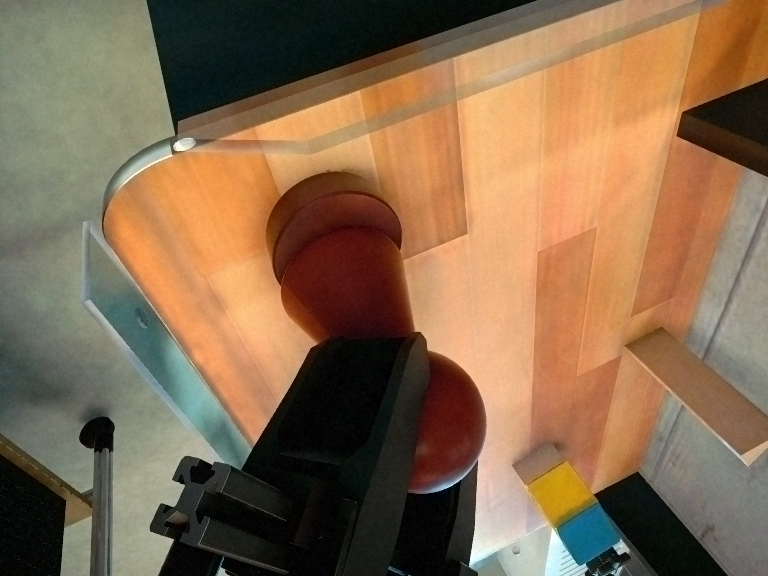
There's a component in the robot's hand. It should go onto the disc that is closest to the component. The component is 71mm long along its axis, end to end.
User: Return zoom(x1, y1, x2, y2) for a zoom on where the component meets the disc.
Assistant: zoom(130, 90, 590, 550)
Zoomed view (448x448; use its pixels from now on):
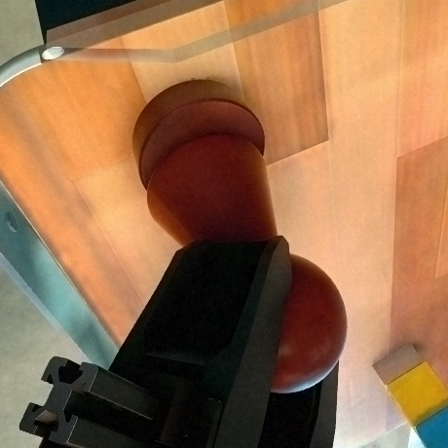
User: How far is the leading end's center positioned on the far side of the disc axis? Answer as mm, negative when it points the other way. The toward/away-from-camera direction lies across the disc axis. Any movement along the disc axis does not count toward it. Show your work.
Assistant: Leading end at (207, 186), disc at (205, 160)
Gap along the axis ≈ 0.5 mm
Pushed straight on, it lands at (207, 185)
Its miss has a component of 22.9 px away from the camera
Scale that way ≈ 2.49 px/mm
Offset = 22.9 / 2.49 = 9.2 mm
Answer: 9.2
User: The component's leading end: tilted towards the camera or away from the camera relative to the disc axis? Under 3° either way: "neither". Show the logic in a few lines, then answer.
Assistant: If it were straight, the component would be seen about 42° from end-on
It's seen about 41° from end-on
Its tail end leans 42 - 41 = 1° towards the camera, so its leading end points away from the camera
Answer: neither
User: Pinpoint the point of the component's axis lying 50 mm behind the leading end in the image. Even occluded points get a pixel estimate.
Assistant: (272, 306)
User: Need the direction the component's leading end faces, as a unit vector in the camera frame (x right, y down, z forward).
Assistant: [-0.37, -0.59, 0.72]
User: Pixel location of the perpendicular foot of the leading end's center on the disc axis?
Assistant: (206, 161)
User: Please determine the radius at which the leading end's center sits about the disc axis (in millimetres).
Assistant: 9.8 mm
